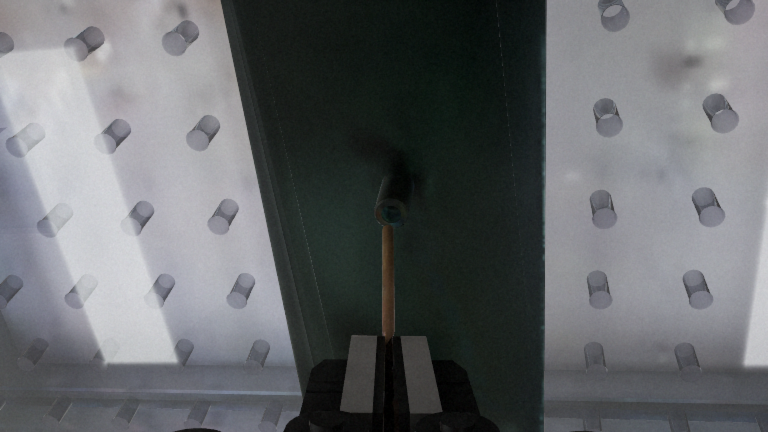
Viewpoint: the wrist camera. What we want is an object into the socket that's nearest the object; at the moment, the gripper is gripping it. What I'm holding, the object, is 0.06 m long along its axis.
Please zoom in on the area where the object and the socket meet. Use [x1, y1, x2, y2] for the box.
[290, 180, 460, 350]
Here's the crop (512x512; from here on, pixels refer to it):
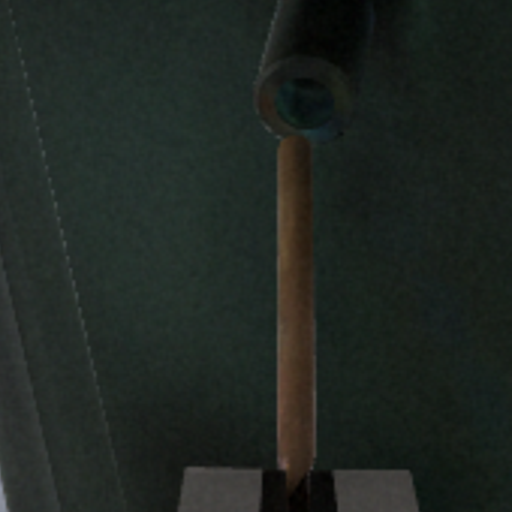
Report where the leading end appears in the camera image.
(295, 145)
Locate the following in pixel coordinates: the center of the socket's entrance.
(304, 104)
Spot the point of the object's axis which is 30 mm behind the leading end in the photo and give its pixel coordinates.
(296, 488)
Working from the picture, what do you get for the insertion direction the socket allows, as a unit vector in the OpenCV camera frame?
[0.13, -0.51, 0.85]
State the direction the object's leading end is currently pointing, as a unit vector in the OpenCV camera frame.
[0.00, -0.73, 0.69]
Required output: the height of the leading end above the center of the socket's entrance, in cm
0.6 cm
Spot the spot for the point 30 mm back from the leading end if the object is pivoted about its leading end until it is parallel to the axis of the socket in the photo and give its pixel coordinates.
(235, 398)
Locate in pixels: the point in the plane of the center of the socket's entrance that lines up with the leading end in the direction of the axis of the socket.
(305, 102)
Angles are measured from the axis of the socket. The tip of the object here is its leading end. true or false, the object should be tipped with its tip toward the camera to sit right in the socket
false
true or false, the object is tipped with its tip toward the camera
true
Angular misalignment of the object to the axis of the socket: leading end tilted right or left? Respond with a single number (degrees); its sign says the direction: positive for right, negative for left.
-10
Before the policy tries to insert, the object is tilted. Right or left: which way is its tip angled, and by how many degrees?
Left, 10 degrees
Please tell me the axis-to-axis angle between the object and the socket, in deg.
17°
